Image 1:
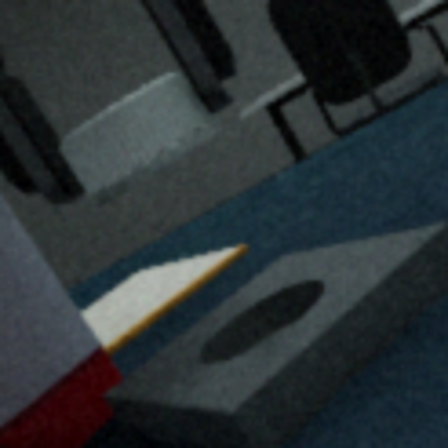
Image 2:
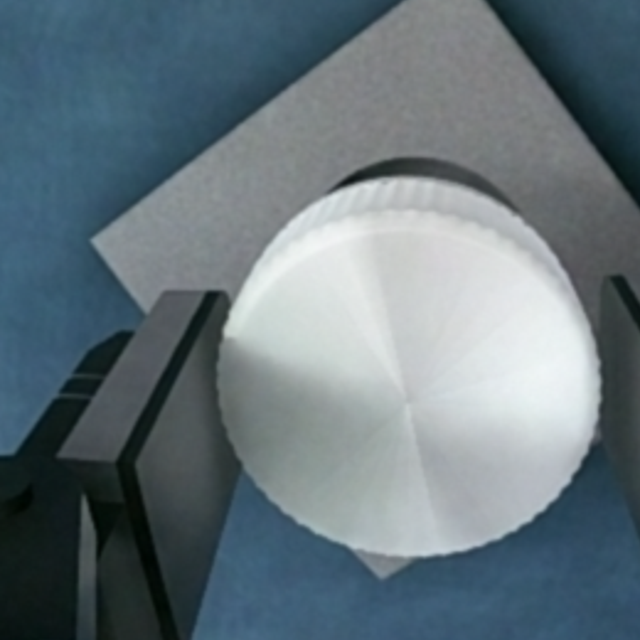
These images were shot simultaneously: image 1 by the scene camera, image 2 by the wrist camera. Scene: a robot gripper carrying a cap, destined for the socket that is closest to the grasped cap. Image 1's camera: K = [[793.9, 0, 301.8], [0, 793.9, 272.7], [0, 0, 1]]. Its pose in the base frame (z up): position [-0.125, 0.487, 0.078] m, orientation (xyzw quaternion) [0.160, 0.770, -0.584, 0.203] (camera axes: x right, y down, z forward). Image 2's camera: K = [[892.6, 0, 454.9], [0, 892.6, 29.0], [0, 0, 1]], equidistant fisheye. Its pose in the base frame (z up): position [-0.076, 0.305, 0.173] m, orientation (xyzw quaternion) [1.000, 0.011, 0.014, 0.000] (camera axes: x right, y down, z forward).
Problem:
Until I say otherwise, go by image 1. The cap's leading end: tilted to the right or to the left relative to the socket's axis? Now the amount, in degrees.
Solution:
1° right

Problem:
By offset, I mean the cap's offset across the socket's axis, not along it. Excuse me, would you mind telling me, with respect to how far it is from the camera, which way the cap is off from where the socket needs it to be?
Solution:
Too near the camera

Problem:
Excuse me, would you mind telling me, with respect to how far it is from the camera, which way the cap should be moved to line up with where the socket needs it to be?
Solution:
Farther from the camera
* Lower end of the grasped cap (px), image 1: (160, 168)
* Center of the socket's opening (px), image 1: (261, 320)
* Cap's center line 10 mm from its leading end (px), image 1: (140, 137)
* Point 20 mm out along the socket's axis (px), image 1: (226, 264)
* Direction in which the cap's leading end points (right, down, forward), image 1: [0.51, 0.83, 0.23]
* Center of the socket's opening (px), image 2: (416, 276)
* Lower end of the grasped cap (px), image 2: (411, 340)
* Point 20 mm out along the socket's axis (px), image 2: (415, 310)
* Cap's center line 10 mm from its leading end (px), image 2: (410, 371)
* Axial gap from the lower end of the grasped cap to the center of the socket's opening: 54 mm
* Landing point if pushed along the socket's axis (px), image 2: (417, 238)
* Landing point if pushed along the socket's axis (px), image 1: (260, 328)
